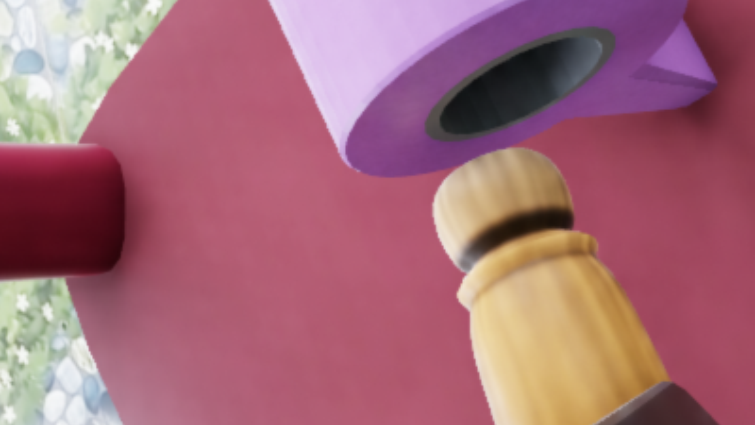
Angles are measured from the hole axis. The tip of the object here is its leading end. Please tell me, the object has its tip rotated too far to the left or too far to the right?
Too far to the right.

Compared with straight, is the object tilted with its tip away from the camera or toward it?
It's tilted with its tip away from the camera.

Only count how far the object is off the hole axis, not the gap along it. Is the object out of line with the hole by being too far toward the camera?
No

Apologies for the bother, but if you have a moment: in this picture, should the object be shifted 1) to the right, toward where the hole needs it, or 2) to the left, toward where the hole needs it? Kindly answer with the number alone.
1

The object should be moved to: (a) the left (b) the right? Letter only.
b
